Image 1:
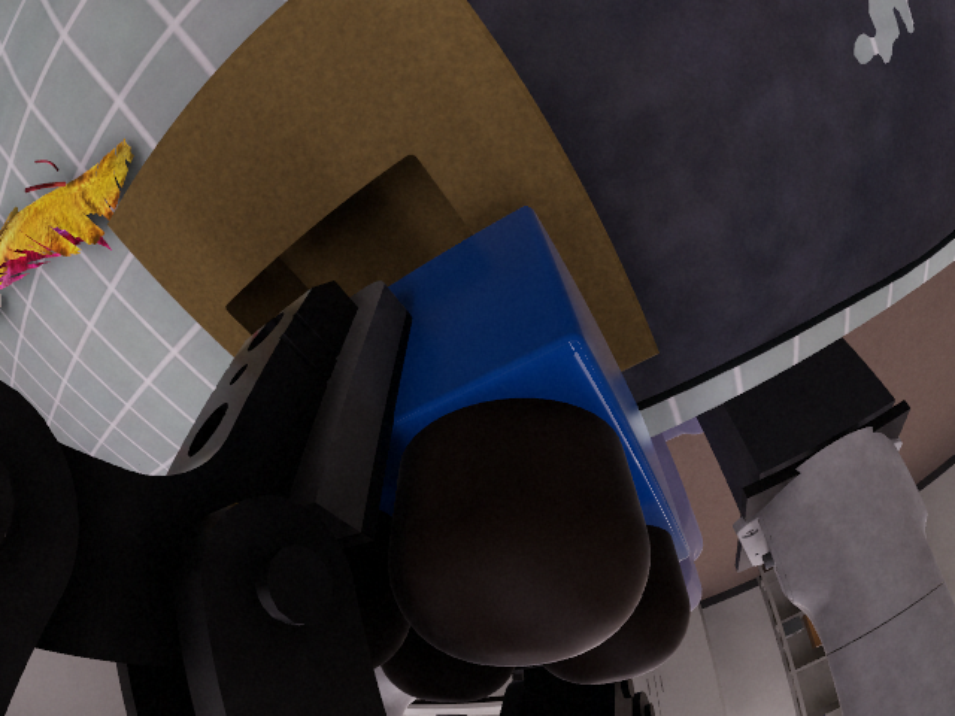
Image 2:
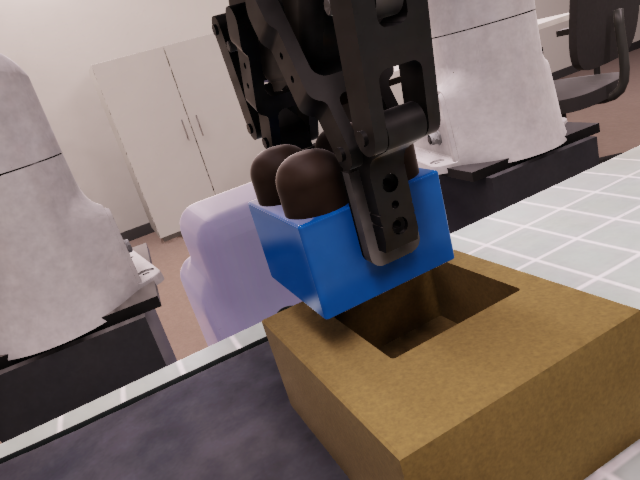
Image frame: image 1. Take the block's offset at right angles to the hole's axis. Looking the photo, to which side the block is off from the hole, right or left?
Right
